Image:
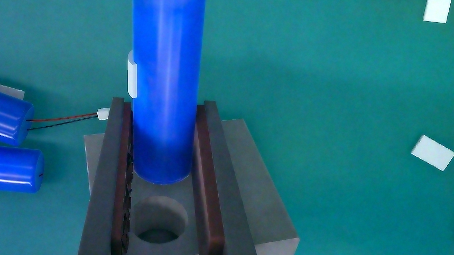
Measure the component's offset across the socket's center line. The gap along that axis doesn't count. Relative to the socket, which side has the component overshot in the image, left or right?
Right
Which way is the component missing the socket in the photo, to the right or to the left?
It's missing it to the right.
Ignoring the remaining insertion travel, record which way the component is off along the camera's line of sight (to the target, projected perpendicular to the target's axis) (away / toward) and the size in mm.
Away, 9.6 mm
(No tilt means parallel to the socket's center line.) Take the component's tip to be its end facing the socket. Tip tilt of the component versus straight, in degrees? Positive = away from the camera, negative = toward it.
-10°
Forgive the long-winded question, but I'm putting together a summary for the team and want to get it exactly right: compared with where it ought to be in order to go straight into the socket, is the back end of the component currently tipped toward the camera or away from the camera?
Away
